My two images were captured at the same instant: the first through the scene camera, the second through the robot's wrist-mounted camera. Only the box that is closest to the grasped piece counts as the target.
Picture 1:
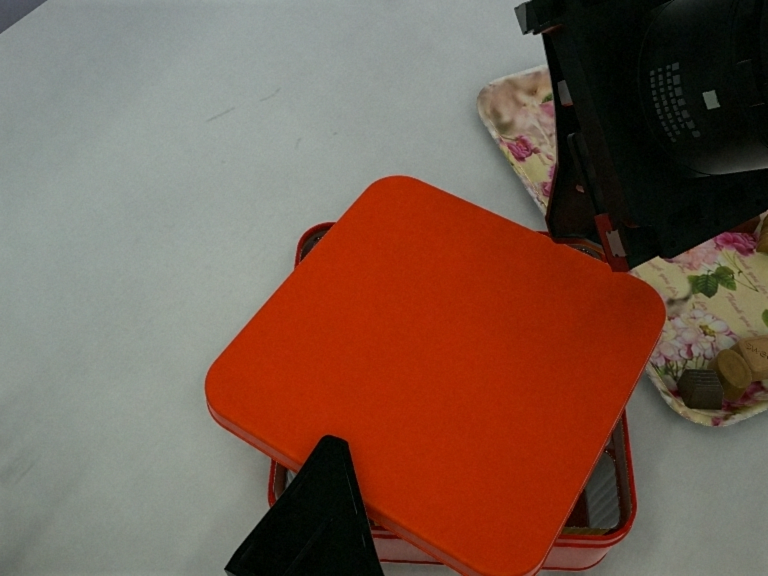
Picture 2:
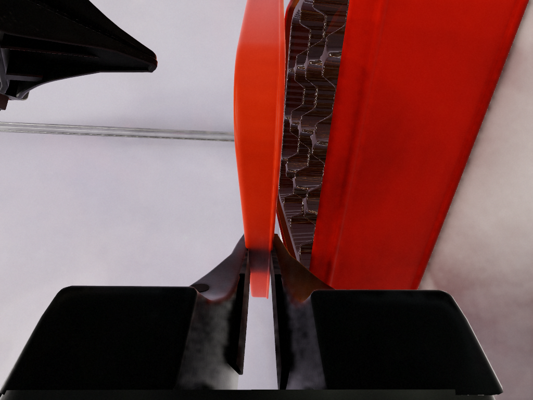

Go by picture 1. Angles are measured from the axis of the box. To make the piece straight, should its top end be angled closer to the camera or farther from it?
It should be angled closer to the camera.

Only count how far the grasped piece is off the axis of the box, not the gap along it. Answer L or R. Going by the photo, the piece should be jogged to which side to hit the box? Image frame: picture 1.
R

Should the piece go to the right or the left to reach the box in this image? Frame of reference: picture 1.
The right

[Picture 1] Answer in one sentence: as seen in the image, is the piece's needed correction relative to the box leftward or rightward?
Its needed correction is rightward.

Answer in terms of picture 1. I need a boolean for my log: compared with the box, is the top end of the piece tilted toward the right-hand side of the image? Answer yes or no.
no

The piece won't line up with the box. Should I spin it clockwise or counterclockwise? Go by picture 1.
Spin it 30° counterclockwise.

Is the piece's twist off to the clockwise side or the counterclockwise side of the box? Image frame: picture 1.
clockwise

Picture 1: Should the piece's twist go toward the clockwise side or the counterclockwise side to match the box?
counterclockwise

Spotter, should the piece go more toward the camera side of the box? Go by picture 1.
No

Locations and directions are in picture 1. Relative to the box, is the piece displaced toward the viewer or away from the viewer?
Toward the viewer
